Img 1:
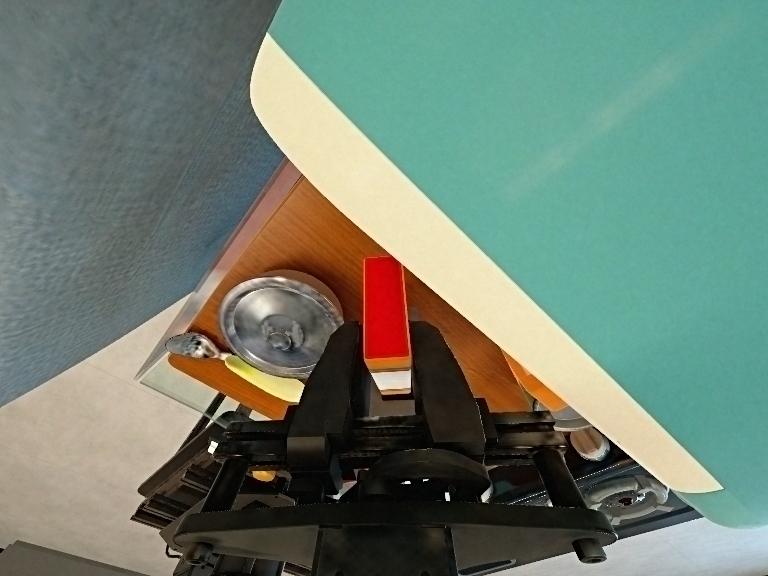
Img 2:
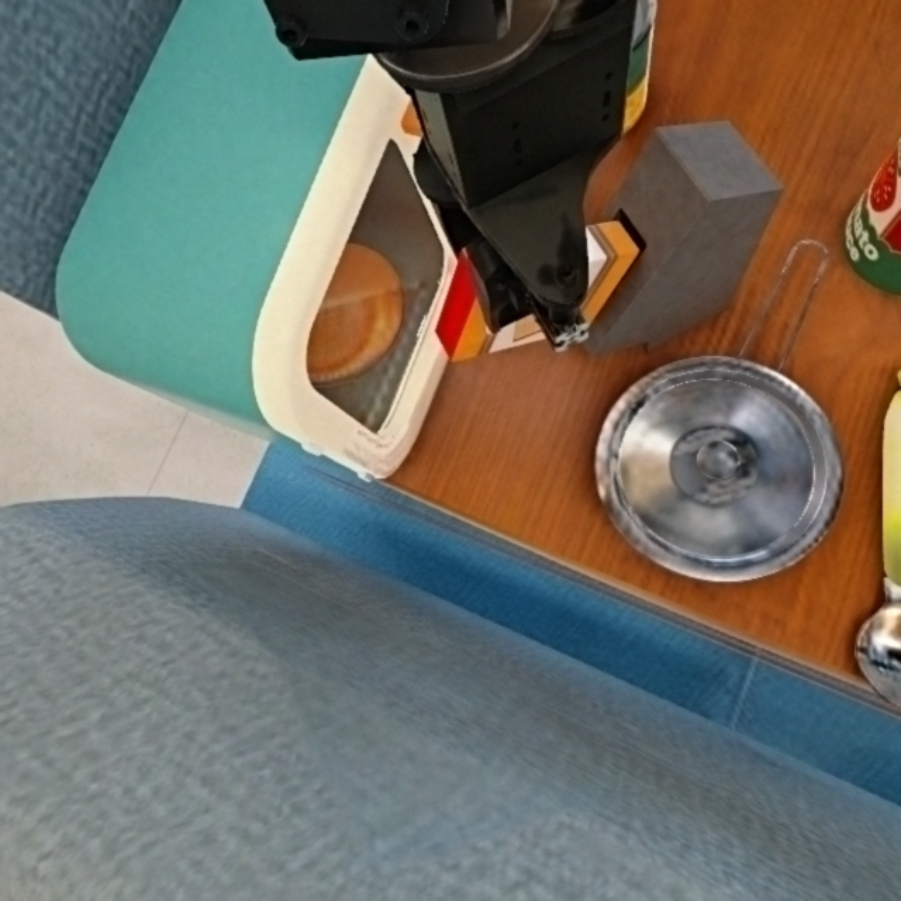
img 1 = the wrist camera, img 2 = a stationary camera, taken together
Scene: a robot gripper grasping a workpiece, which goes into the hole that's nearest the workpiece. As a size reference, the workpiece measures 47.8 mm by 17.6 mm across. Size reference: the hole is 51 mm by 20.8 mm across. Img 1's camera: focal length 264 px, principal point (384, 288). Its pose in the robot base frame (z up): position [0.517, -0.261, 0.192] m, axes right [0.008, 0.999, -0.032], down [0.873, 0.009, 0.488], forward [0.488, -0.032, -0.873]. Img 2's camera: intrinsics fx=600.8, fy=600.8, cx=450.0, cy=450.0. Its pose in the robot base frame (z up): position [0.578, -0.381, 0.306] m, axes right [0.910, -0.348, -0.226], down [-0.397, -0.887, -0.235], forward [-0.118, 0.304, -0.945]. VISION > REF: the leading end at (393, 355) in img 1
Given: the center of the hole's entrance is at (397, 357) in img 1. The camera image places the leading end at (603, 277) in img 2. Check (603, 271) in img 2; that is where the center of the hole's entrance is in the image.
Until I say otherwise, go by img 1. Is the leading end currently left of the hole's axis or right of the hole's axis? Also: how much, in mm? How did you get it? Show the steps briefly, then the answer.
Leading end at (393, 355), hole at (397, 357)
Gap along the axis ≈ 0.4 mm
Pushed straight in, it lands at (393, 355)
Its miss has a component of 2.7 px left
Scale that way ≈ 1.56 px/mm
Offset = 2.7 / 1.56 = 1.7 mm
Final answer: left, 1.7 mm
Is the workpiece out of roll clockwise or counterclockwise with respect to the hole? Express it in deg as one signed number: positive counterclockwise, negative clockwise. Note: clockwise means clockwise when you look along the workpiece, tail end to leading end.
+1
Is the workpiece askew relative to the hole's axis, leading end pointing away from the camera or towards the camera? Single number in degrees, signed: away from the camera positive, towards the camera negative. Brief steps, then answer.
Leading end at (393, 355)
50 mm back along its center line: (388, 323)
If it were straight, that would be at (388, 324)
The difference has a component of 0.9 px away from the camera
At about 1.93 px/mm, that's 0.9 / 1.93 = 0.5 mm
Its tail end leans asin(0.5 / 50) = 1° that way, so its leading end points towards the camera
Final answer: -1
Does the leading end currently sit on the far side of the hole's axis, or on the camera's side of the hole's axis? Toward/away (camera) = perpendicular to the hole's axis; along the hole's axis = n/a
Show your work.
Img 1: leading end at (393, 355), hole at (397, 357)
Img 2: leading end at (603, 277), hole at (603, 271)
Let g be the gap along the axis, d the offset away from img 1's camera, and s the offset to the right in img 1
s ≈ -1.8 mm
In img 1 it looks 1.7 mm out along the axis: 0.28 g + 0.96 d + 0.02 s = 1.7
In img 2 it looks 0.3 mm out along the axis: 0.76 g + 0.48 d + 0.44 s = 0.3
Solving: g = 0.4 mm, d = 1.7 mm
Final answer: far side
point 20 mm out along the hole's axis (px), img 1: (395, 347)
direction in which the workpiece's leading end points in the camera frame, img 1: [0.08, 0.52, 0.85]
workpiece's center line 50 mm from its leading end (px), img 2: (505, 298)
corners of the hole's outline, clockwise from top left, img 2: (620, 206), (647, 245), (589, 326), (567, 292)
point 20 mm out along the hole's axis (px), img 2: (566, 278)
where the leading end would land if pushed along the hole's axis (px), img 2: (604, 276)
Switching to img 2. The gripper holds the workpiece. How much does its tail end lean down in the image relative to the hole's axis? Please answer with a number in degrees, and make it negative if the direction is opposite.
0
